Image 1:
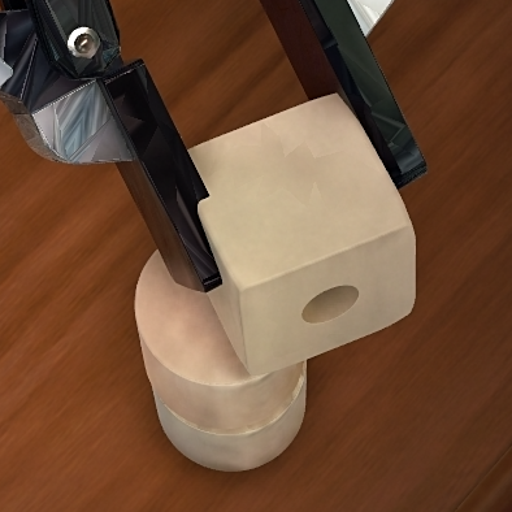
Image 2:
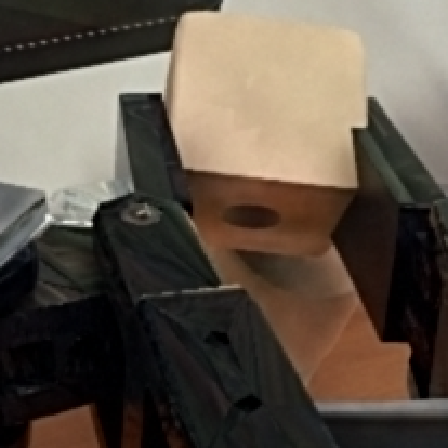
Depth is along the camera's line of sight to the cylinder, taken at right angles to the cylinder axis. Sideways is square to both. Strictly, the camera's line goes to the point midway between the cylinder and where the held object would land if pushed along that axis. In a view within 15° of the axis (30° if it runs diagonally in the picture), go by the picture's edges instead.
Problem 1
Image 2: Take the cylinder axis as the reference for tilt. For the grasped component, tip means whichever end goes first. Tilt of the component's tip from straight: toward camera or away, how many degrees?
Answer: Away, 13°
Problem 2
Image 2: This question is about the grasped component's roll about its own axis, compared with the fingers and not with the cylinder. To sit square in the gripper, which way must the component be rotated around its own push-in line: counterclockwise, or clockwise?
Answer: It must be rotated counterclockwise, by 8 degrees.
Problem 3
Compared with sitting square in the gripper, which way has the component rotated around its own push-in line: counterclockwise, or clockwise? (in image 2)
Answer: It has rotated clockwise, by 8 degrees.
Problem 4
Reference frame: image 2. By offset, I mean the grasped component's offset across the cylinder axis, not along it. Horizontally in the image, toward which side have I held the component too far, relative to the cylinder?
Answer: The left.
